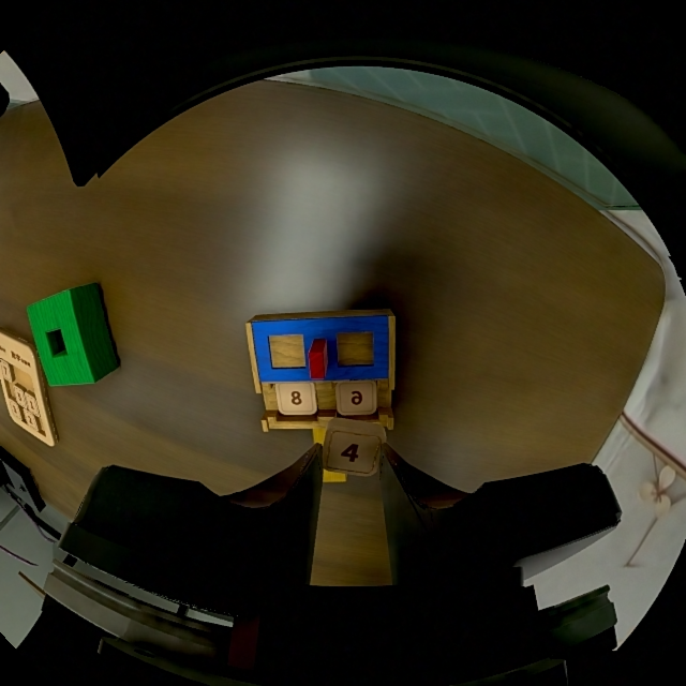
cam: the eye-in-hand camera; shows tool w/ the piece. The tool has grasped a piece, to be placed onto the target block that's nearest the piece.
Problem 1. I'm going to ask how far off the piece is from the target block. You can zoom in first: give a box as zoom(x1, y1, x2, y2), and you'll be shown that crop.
zoom(250, 310, 440, 500)
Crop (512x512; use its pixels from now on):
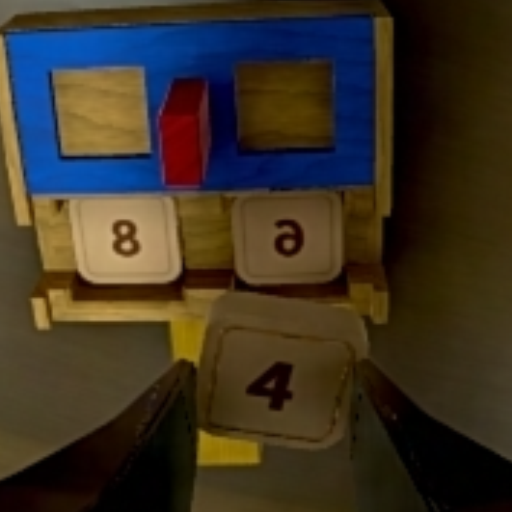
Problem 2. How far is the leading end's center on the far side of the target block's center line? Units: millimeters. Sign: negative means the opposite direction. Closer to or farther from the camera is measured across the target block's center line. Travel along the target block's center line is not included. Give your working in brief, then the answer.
Leading end at (277, 361), target block at (288, 237)
Gap along the axis ≈ 64.1 mm
Pushed straight on, it lands at (275, 207)
Its miss has a component of 30.2 px to the near side
Scale that way ≈ 3.54 px/mm
Offset = 30.2 / 3.54 = 8.5 mm
Final answer: -8.5
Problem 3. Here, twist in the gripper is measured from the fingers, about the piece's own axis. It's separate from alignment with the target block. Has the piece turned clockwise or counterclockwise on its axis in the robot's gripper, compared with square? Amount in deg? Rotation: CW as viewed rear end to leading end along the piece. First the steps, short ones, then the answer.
Across its leading end, its midline runs from (200, 349) to (352, 372)
Square in the fingers, that would run from (199, 362) to (355, 359)
So it's rolled about 12° clockwise
Final answer: 12° clockwise
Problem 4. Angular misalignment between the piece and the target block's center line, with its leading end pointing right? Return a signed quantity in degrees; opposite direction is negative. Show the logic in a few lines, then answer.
Leading end at (277, 361)
10 mm back along its center line: (277, 395)
If it were straight, that would be at (277, 395)
The difference has a component of 0.0 px right
At about 5.89 px/mm, that's 0.0 / 5.89 = 0.0 mm
Its rear end leans asin(0.0 / 10) = 0° that way
Final answer: 0
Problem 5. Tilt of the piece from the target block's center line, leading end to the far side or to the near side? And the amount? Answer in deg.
1° to the far side
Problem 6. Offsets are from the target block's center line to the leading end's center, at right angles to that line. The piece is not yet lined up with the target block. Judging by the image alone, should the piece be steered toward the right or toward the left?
Toward the right
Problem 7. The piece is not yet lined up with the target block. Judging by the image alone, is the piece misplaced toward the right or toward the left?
Toward the left
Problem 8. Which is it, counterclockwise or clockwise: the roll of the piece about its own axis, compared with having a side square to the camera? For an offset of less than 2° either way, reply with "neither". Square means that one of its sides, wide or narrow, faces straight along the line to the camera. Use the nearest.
Clockwise
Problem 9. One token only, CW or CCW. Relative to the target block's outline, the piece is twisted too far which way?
CW
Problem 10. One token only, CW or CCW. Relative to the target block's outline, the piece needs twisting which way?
CCW
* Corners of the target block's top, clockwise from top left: (228, 188), (343, 184), (344, 282), (235, 286)
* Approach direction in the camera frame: [0.02, -0.31, 0.95]
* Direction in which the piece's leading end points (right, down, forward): [0.02, -0.30, 0.95]
